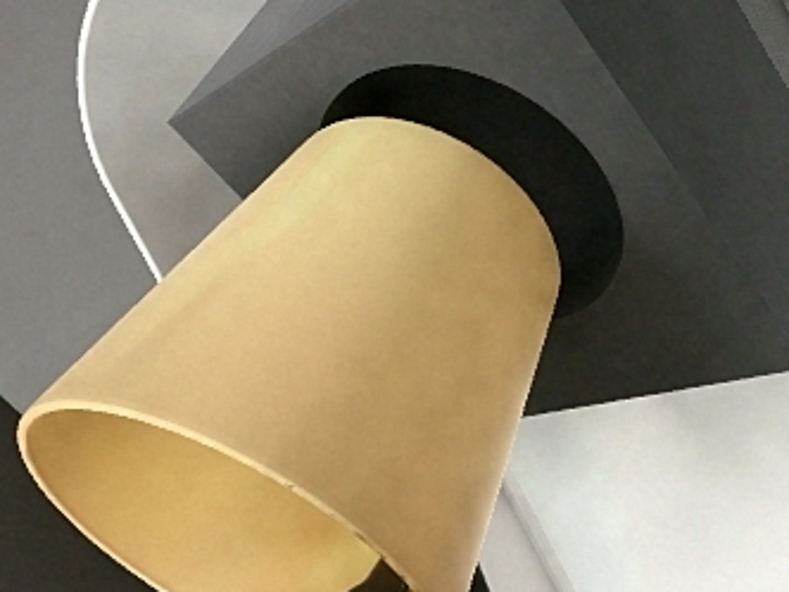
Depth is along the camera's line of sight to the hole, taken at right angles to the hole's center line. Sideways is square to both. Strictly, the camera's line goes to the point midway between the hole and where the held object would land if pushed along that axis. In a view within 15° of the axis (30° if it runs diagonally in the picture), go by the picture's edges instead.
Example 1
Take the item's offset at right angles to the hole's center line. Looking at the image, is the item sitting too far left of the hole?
Yes
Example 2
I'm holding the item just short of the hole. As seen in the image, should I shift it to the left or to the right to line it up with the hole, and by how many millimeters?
To the right, 4.0 mm
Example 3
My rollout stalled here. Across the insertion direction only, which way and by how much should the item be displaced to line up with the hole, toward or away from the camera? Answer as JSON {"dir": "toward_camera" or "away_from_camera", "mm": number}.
{"dir": "toward_camera", "mm": 5.0}
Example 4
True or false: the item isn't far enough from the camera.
False
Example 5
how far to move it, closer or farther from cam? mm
closer, 5.0 mm
